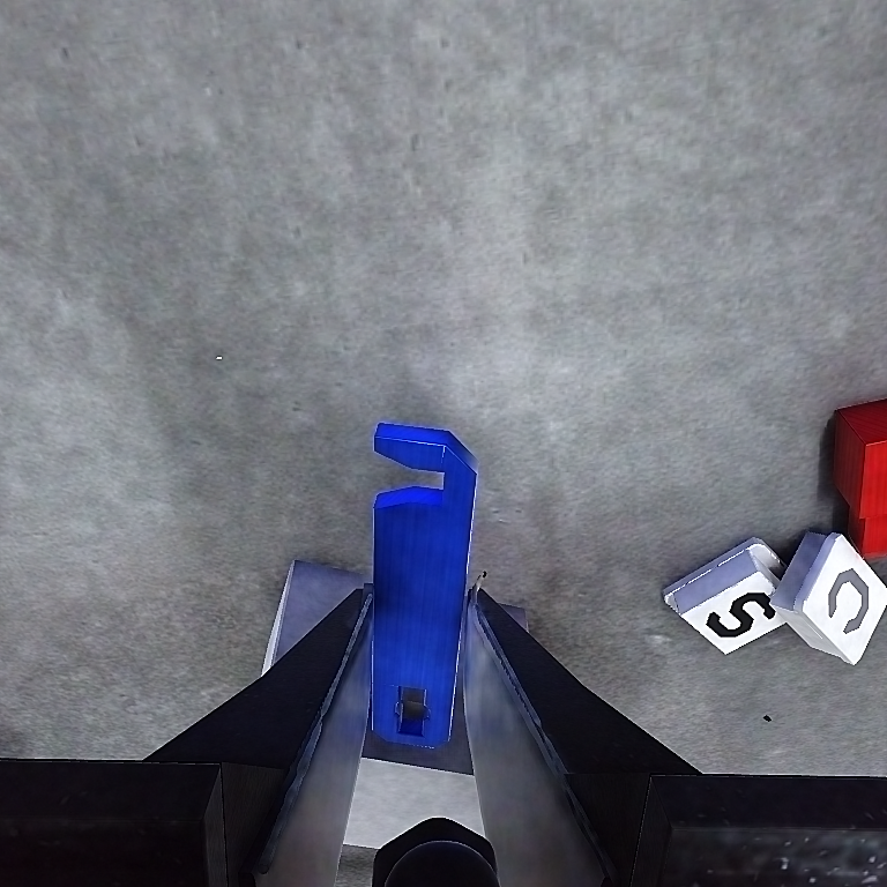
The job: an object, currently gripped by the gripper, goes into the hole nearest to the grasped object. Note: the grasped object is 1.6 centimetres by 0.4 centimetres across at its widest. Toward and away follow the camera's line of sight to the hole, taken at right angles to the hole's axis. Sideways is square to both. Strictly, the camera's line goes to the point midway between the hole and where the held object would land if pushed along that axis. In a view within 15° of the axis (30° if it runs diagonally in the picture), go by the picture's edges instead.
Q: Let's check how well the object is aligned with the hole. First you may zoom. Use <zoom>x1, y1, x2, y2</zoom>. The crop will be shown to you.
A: <zoom>330, 520, 650, 840</zoom>
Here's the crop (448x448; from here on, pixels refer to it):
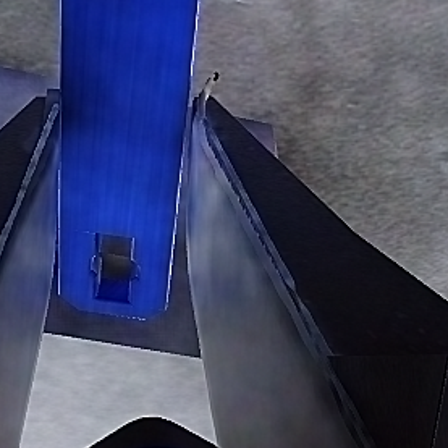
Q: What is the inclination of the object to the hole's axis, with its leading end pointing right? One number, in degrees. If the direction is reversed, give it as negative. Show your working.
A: Leading end at [113, 303]
50 mm back along its center line: [126, 62]
If it were straight, that would be at [228, 79]
The difference has a component of 98.1 px left
At about 8.17 px/mm, that's 98.1 / 8.17 = 12.0 mm
Its tail end leans asin(12.0 / 50) = 14° that way, so its leading end points right
Answer: +14
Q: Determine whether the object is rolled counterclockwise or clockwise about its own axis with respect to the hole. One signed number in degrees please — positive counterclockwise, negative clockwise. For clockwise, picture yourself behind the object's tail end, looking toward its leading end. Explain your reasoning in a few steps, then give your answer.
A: Across its leading end, its midline runs from [70, 297] to [156, 310]
Matched to the hole, that would run from [69, 303] to [156, 304]
So it's rolled about 8° clockwise
Answer: -8
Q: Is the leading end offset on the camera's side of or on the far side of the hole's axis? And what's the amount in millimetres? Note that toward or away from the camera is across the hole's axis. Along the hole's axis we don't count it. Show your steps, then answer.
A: Leading end at [113, 303], hole at [106, 268]
Gap along the axis ≈ 6.3 mm
Pushed straight in, it lands at [101, 326]
Its miss has a component of 53.0 px towards the camera
Scale that way ≈ 5.48 px/mm
Offset = 53.0 / 5.48 = 9.7 mm
Answer: 9.7 mm to the camera's side
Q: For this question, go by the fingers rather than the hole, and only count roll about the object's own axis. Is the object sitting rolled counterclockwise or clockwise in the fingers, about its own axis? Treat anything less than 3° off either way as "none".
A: Clockwise
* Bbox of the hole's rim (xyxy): [51, 243, 158, 293]
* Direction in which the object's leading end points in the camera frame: [-0.06, 0.82, 0.58]
